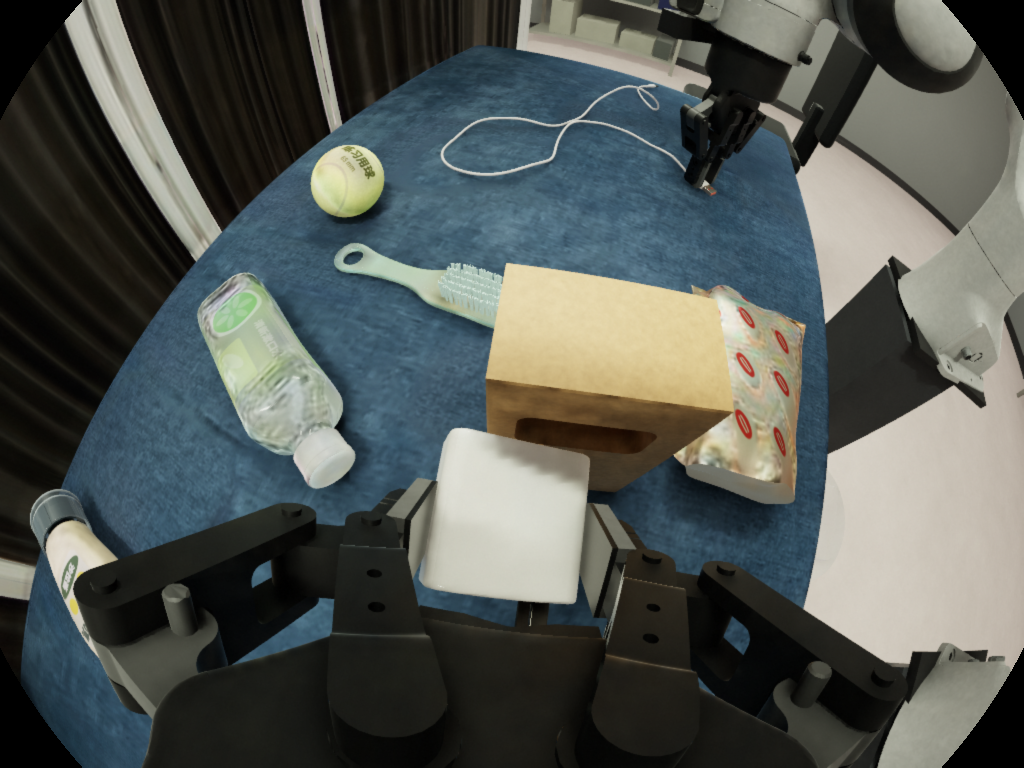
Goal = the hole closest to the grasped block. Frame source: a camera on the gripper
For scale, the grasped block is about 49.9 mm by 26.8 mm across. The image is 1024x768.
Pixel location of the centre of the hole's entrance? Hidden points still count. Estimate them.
[583, 438]
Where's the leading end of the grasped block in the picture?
[515, 450]
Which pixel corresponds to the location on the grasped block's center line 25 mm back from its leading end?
[506, 520]
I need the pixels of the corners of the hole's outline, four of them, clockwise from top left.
[517, 415], [662, 433], [636, 455], [513, 440]
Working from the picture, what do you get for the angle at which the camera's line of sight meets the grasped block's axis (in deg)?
74
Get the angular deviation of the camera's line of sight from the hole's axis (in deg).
71
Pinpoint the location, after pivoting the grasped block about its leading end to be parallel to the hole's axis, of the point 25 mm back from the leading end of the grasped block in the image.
[506, 520]
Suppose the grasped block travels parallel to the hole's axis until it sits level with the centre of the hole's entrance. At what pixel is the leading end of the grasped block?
[518, 429]
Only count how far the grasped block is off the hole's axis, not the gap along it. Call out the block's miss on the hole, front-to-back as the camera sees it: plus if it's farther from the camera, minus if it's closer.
-3 mm
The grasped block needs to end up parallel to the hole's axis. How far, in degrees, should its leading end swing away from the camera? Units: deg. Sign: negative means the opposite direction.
0
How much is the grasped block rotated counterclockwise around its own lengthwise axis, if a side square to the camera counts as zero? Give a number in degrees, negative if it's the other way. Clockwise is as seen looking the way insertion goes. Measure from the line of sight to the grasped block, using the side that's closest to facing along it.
-16
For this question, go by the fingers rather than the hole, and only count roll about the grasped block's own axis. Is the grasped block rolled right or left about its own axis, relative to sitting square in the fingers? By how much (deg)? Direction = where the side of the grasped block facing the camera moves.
14° right
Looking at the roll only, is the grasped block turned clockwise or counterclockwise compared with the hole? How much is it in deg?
15° clockwise
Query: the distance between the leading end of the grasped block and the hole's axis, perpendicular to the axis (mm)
24
